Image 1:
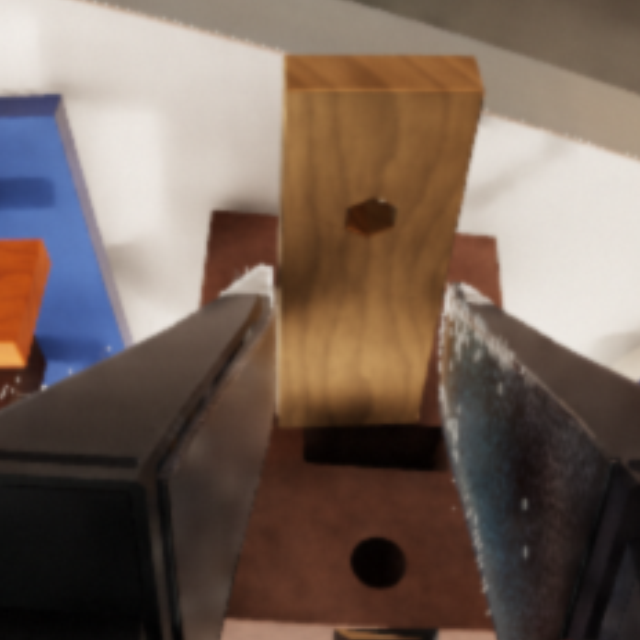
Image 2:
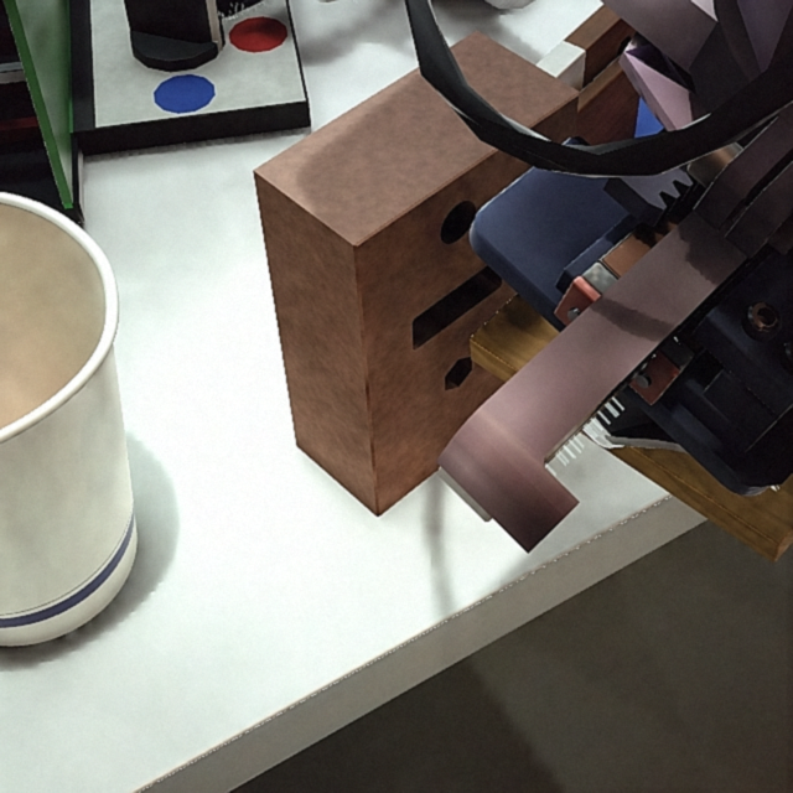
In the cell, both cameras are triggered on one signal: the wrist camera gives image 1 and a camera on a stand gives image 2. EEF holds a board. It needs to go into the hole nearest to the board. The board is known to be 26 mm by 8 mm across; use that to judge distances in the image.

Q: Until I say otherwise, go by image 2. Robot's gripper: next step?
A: Tilt the board's back end 3° down in the image and 2° closer to the camera, pivoting on its leading end. Twist it 5° clockwise, as seen from its back end. Shift the board 4.6 mm down in the image and 5.8 mm closer to the camera. Then slide it straight in.
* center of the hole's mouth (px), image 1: [377, 444]
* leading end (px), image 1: [346, 409]
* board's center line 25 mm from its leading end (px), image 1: [355, 328]
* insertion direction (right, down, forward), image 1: [-0.18, 0.61, 0.77]
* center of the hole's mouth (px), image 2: [458, 302]
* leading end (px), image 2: [506, 312]
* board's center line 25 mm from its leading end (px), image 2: [594, 369]
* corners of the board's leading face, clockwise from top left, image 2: [467, 338], [543, 266], [543, 288], [469, 359]
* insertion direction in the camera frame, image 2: [-0.68, -0.55, 0.48]
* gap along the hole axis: 8.3 mm
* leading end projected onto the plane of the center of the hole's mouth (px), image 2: [480, 293]
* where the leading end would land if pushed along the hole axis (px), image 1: [341, 432]
